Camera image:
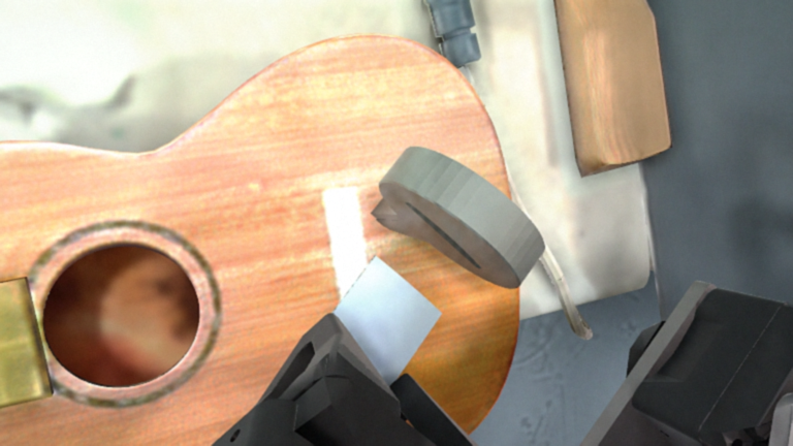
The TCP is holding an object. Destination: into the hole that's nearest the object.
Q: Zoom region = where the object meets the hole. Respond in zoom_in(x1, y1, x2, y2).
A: zoom_in(340, 170, 550, 380)
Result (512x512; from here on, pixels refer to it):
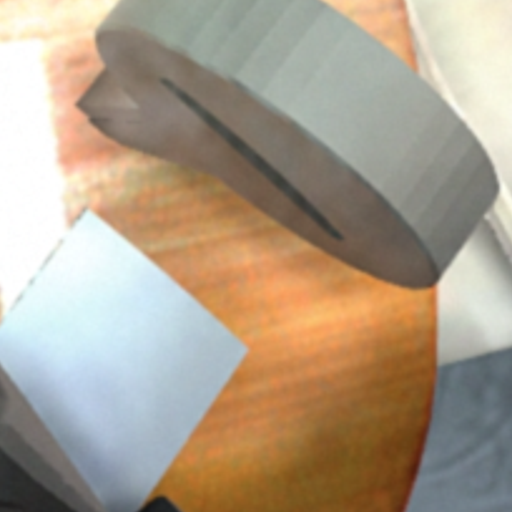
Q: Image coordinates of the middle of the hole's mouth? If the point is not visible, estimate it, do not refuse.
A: (258, 162)
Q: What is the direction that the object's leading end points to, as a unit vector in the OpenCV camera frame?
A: [0.58, -0.77, 0.25]
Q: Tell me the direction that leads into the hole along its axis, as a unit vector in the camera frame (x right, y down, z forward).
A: [0.60, -0.78, 0.18]
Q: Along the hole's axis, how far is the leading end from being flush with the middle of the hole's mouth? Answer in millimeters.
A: 20.9 mm
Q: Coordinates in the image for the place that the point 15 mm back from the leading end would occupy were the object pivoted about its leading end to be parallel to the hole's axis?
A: (108, 362)
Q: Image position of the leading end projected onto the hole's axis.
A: (173, 276)
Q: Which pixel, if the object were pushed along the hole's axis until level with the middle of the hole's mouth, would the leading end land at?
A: (253, 169)
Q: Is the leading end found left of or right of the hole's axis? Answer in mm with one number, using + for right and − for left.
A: -0.1
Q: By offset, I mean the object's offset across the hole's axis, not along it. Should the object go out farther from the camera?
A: No
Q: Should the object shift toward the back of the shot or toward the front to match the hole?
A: Toward the front
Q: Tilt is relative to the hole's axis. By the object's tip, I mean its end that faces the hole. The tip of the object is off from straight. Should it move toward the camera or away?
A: toward
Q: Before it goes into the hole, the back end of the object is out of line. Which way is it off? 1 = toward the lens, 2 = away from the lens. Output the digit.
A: 1
